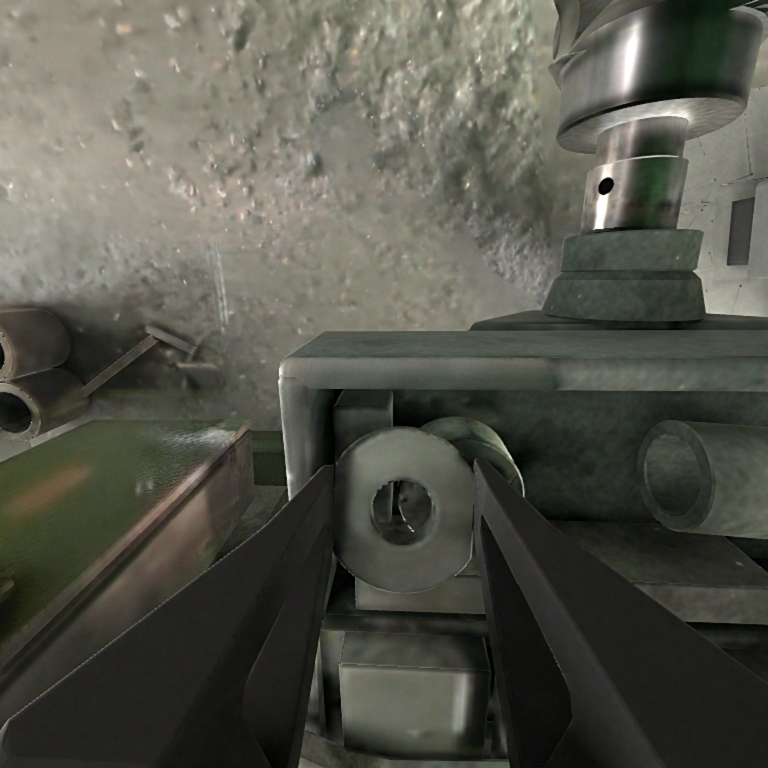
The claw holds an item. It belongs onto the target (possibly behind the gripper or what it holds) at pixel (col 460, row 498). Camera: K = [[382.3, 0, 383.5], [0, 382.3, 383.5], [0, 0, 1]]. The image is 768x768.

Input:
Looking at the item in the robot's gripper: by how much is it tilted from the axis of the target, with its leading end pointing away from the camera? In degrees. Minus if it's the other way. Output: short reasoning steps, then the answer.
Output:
If it were straight, the item would be seen about 33° from end-on
It's seen about 18° from end-on
Its rear end leans 33 - 18 = 15° towards the camera, so its leading end points away from the camera
Final answer: +15

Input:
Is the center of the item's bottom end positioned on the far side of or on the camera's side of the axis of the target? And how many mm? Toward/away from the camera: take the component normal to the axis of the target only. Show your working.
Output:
Leading end at (402, 503), target at (460, 498)
Gap along the axis ≈ 9.2 mm
Pushed straight on, it lands at (402, 487)
Its miss has a component of 15.6 px towards the camera
Scale that way ≈ 2.77 px/mm
Offset = 15.6 / 2.77 = 5.6 mm
Final answer: Camera's side, 5.6 mm

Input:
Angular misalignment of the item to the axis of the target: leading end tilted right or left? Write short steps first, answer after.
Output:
Leading end at (402, 503)
10 mm back along its center line: (401, 515)
If it were straight, that would be at (401, 525)
The difference has a component of 1.3 px right
At about 3.68 px/mm, that's 1.3 / 3.68 = 0.4 mm
Its rear end leans asin(0.4 / 10) = 2° that way, so its leading end points left
Final answer: Left

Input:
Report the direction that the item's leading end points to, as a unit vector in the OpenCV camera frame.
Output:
[0.06, -0.01, 1.00]

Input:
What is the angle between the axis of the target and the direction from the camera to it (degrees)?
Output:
33°

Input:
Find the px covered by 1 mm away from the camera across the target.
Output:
2.8

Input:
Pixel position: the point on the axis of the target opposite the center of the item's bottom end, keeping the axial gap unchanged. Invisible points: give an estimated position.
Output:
(464, 515)
